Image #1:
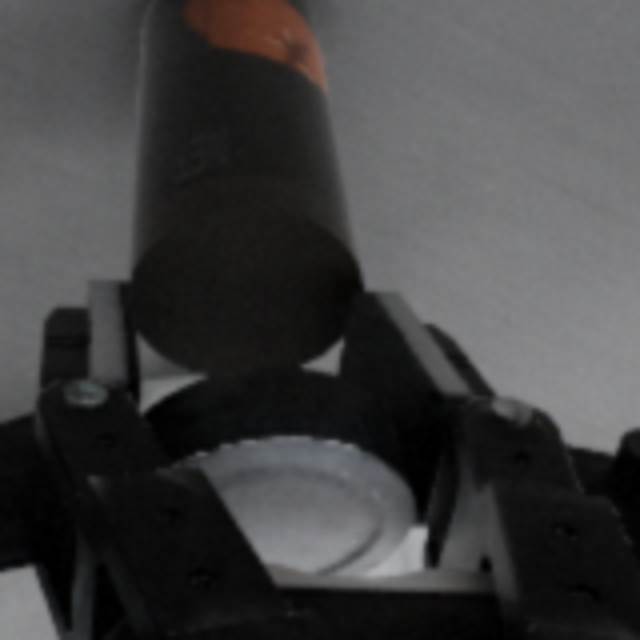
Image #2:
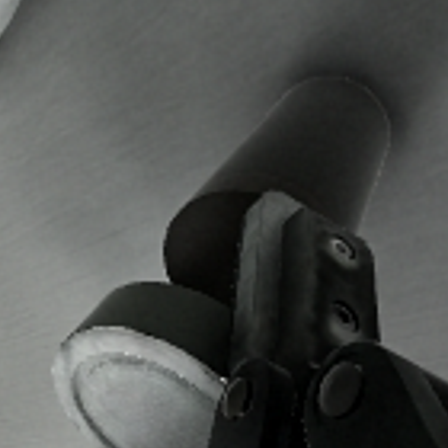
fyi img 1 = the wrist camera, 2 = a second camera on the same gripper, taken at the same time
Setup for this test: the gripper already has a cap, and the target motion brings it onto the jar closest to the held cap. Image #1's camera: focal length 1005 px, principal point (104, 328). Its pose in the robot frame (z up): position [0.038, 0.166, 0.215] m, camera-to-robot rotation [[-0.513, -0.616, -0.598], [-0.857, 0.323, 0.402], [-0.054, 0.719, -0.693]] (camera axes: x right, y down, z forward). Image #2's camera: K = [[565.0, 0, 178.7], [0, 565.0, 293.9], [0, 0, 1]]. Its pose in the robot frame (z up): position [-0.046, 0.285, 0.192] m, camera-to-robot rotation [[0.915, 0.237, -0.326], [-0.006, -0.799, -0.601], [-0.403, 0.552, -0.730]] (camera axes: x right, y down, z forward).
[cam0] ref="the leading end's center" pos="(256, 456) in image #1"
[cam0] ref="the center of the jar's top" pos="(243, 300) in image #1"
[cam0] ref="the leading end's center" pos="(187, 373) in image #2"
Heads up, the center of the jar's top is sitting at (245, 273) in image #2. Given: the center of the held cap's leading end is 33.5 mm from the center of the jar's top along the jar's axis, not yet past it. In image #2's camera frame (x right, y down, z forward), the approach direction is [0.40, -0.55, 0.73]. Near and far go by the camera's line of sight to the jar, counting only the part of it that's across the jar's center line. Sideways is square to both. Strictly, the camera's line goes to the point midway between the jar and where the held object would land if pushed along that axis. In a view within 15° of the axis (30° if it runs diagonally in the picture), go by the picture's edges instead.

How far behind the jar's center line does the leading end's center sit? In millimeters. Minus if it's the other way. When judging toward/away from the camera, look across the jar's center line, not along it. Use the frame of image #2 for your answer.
0.5
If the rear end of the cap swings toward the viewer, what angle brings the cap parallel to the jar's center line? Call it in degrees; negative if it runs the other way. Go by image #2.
4
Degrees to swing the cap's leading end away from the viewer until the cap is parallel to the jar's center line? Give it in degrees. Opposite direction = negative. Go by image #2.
4
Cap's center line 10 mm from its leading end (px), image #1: (265, 514)
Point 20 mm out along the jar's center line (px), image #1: (248, 389)
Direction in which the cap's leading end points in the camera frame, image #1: [-0.02, -0.73, 0.68]
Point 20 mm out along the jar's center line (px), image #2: (213, 326)
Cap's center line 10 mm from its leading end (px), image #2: (161, 413)
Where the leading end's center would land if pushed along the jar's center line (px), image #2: (245, 275)
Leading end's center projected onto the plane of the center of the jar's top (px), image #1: (246, 298)
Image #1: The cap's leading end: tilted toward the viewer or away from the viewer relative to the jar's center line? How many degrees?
Toward, 1°
